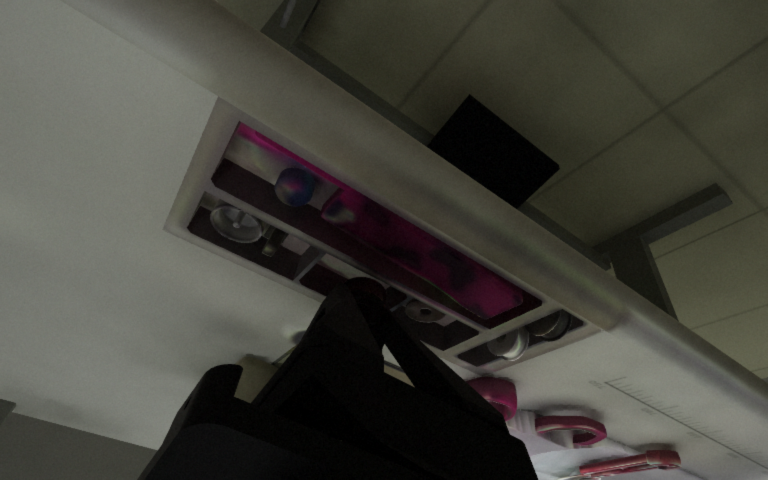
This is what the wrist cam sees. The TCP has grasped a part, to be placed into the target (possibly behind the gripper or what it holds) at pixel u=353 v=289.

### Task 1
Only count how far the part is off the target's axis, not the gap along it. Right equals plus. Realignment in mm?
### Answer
-5.0 mm

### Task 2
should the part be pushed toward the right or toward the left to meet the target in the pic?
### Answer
toward the left

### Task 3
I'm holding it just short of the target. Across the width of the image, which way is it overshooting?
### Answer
To the right.

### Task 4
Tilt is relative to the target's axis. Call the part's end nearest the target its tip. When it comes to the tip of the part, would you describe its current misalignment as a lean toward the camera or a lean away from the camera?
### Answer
Away

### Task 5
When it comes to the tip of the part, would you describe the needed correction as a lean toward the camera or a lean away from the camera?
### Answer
Toward

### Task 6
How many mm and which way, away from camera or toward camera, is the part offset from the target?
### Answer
5.9 mm toward the camera.
